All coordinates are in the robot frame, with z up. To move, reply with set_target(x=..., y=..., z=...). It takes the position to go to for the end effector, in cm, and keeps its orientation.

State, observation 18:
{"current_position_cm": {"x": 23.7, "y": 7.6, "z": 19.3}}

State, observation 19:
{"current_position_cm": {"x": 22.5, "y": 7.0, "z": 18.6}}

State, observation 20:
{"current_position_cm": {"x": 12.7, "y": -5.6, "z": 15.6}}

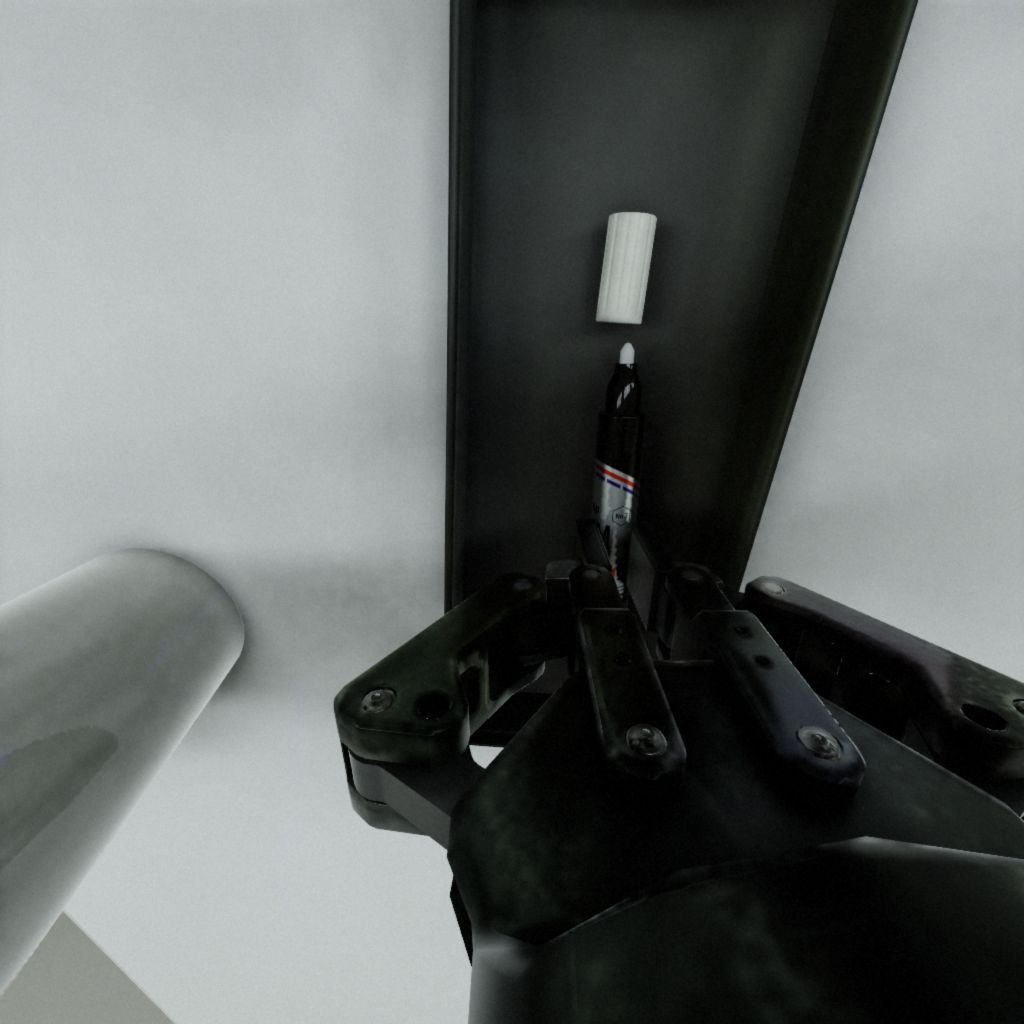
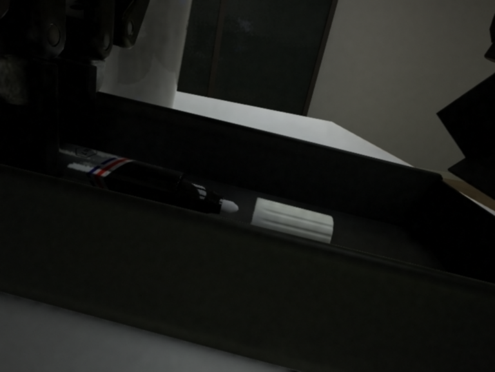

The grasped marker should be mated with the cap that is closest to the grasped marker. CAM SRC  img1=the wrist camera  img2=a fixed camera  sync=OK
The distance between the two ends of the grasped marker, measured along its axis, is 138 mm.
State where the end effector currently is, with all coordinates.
{"x": 12.7, "y": -5.6, "z": 15.6}
